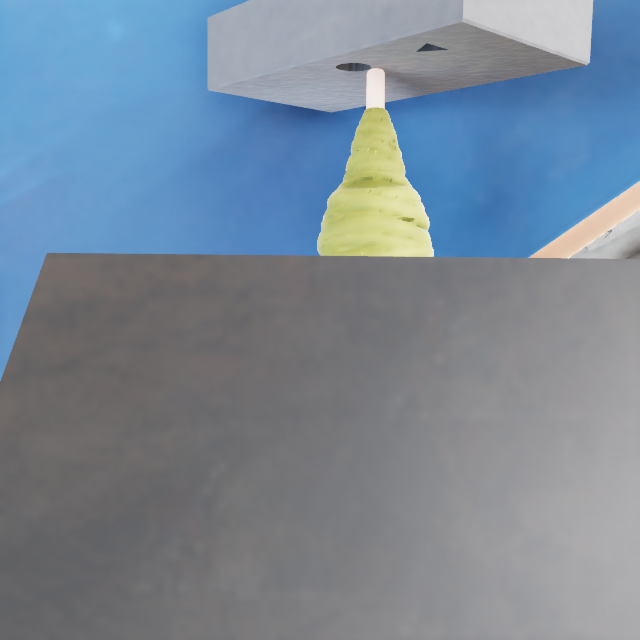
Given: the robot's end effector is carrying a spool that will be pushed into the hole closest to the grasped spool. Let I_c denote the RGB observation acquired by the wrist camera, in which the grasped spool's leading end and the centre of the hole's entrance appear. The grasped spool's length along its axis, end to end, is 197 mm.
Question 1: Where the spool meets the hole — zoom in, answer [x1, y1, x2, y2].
[310, 30, 470, 190]
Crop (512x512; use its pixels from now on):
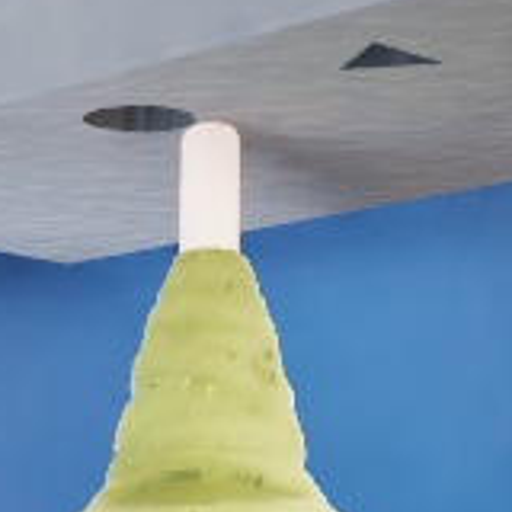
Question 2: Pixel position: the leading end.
x=210, y=131
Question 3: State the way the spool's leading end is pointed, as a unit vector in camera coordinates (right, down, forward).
[0.02, -1.00, 0.07]
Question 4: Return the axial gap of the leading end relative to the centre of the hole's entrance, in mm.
0 mm
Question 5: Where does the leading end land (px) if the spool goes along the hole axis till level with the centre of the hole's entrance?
x=210, y=125
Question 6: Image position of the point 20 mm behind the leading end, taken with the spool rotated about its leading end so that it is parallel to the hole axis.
x=203, y=402
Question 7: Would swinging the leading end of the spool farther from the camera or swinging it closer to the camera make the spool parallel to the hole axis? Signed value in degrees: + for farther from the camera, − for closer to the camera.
-10
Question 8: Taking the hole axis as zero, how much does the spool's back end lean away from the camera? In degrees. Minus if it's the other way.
-10
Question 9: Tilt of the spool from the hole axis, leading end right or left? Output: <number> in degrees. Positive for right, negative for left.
-1
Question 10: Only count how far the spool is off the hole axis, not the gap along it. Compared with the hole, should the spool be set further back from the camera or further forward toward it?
Further forward
